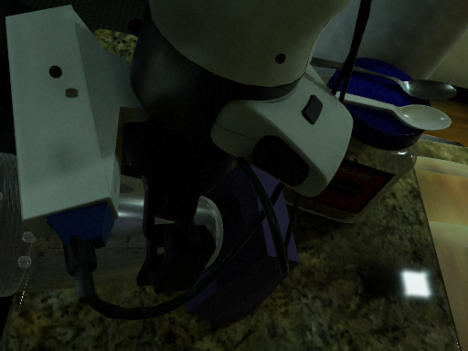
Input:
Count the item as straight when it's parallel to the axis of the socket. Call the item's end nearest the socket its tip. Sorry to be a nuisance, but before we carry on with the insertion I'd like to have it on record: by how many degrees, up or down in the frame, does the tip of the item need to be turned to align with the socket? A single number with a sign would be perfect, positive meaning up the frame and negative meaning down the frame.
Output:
-8°
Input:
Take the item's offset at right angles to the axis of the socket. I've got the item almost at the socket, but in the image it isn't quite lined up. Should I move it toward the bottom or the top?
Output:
top
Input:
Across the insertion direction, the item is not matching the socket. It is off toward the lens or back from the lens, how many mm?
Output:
Back from the lens, 12 mm.
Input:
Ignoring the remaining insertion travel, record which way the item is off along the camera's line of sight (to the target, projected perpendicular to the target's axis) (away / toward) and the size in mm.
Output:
Away, 12 mm
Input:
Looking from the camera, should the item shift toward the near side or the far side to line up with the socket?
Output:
Near side
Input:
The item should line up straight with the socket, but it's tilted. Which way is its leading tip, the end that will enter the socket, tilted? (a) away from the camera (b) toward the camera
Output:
a
